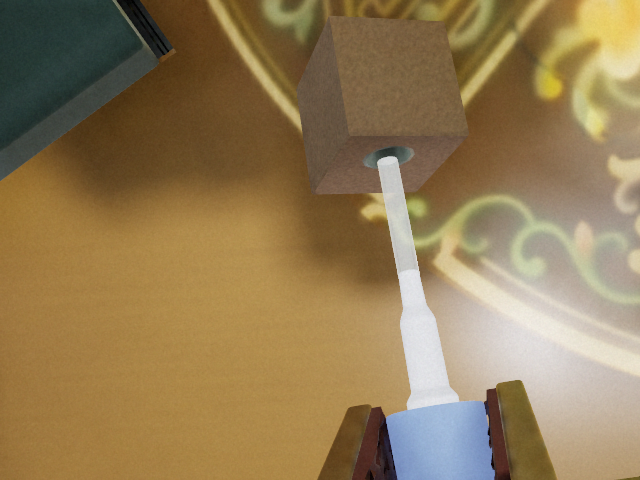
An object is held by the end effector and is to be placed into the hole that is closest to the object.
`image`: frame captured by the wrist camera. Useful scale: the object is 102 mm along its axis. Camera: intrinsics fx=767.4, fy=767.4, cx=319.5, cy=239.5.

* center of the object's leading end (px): x=387, y=160
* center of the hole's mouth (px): x=388, y=157
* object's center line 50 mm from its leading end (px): x=427, y=375
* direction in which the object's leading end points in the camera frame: [-0.14, -0.94, 0.31]
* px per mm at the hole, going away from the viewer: 1.7
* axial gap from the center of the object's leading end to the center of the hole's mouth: 2.9 mm
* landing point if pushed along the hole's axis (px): x=385, y=149
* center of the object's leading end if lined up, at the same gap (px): x=390, y=168
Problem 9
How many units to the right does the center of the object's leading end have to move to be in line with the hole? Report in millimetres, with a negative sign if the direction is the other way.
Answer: 0.4
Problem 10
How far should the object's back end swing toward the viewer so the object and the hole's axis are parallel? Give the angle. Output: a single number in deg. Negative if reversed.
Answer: 0
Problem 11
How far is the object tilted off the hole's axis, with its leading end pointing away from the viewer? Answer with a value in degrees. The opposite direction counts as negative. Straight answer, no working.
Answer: 0
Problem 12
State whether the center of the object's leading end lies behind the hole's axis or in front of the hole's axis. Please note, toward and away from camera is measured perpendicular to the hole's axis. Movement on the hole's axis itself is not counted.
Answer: in front
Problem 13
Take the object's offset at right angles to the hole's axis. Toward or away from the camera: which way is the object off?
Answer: Toward the camera
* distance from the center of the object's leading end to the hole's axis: 4.7 mm
